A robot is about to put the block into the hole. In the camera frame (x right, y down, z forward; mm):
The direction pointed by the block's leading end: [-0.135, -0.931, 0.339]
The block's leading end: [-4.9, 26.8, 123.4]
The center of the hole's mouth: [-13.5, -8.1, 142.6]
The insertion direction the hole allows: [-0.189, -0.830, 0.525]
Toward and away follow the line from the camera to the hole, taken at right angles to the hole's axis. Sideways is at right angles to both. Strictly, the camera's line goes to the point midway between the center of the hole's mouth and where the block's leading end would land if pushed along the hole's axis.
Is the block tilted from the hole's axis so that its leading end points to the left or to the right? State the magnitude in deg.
Right, 3°
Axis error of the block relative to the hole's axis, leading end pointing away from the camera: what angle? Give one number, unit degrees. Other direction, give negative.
-12
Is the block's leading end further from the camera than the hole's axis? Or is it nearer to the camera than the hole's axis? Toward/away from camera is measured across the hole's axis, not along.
Further
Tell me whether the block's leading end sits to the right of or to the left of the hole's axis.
Right
